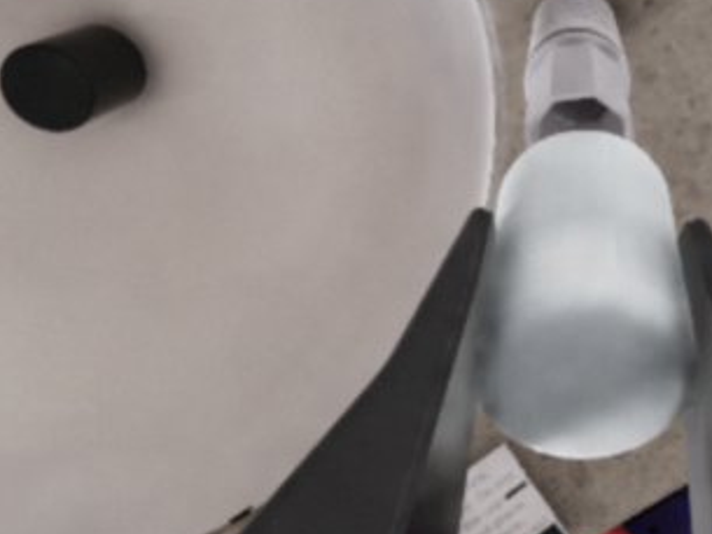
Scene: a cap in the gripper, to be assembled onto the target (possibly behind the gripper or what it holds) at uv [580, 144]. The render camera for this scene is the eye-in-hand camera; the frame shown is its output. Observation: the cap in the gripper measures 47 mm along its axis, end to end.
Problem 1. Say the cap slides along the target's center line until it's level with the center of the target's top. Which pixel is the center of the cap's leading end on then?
(581, 140)
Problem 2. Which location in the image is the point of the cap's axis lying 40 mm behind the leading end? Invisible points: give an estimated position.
(586, 350)
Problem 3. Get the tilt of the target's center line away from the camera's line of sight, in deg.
20 degrees
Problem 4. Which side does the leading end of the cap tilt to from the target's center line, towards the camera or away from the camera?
towards
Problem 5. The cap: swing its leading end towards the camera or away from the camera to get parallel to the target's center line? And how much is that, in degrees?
away, 7 degrees
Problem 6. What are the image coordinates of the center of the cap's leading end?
(584, 200)
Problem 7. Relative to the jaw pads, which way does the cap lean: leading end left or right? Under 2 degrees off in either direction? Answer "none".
none
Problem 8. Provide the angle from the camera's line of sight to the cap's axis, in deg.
31 degrees
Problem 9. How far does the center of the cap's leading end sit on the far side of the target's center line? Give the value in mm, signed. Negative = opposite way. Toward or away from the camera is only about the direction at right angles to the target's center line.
-0.9
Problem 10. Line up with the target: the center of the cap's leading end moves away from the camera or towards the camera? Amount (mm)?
away, 0.9 mm
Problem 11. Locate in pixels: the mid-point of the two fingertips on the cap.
(582, 224)
